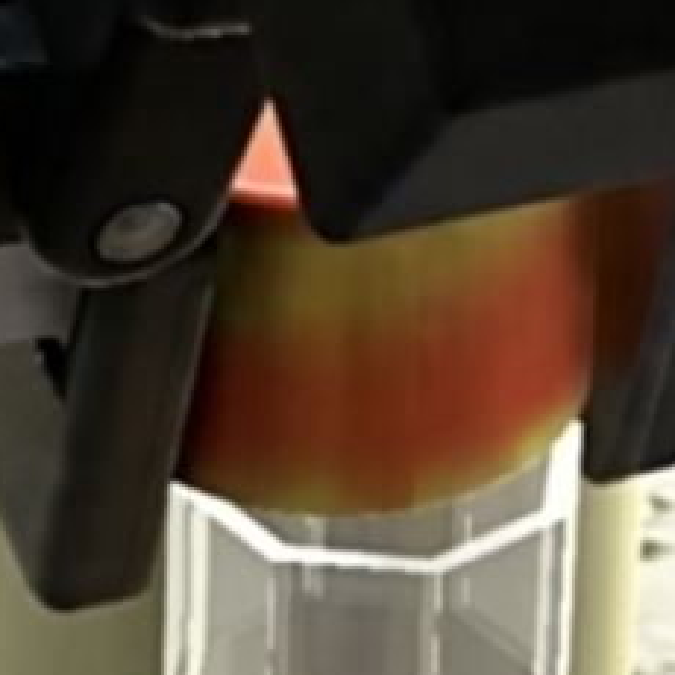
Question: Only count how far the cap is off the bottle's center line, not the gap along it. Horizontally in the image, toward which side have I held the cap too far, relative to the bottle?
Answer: The left.
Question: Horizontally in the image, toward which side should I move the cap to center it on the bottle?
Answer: The right.
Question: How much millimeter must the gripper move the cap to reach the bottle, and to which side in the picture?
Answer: 2.7 mm to the right
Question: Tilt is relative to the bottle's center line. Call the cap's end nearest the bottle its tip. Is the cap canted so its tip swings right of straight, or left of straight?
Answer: Right
